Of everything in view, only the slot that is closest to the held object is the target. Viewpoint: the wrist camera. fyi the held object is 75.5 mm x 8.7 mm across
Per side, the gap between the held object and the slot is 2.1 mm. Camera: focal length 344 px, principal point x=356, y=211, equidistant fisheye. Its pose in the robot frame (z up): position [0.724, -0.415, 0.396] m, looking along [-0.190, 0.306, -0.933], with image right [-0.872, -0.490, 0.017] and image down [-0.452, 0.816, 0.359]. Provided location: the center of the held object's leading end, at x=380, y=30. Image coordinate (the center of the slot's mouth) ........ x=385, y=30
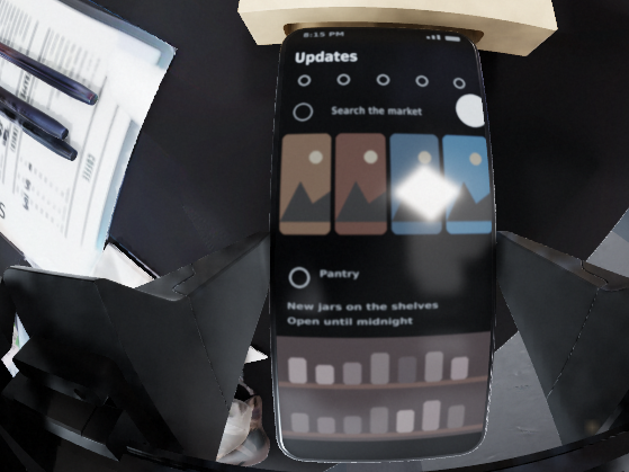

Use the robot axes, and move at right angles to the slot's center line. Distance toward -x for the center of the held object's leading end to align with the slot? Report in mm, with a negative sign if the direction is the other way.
2.2
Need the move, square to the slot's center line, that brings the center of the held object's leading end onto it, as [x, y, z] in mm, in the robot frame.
[-2.2, -0.4, -1.9]
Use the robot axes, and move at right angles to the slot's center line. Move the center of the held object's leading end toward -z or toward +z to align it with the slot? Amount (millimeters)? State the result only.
-z, 1.9 mm
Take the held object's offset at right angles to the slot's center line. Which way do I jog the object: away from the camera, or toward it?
away
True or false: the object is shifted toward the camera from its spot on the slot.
True
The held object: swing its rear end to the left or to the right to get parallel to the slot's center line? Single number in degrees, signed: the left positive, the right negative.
0.9
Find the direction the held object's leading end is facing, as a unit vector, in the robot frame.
[0.43, -0.78, -0.46]
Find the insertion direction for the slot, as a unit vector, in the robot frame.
[0.45, -0.82, -0.34]
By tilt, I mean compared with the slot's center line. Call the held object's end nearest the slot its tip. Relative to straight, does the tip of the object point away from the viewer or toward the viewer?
away
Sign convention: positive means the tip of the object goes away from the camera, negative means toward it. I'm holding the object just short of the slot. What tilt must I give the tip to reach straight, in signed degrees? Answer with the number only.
-7.2
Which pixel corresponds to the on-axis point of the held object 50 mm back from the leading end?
x=384, y=152
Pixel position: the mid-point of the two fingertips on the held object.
x=380, y=247
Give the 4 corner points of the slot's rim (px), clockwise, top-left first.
x=281, y=23, x=486, y=31, x=476, y=45, x=286, y=38
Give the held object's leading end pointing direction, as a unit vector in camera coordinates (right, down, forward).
[0.00, -0.99, 0.11]
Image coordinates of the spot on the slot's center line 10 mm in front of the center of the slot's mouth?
x=385, y=52
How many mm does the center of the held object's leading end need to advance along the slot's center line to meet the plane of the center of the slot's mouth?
1.3 mm
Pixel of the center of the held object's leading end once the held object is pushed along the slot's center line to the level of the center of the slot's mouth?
x=380, y=27
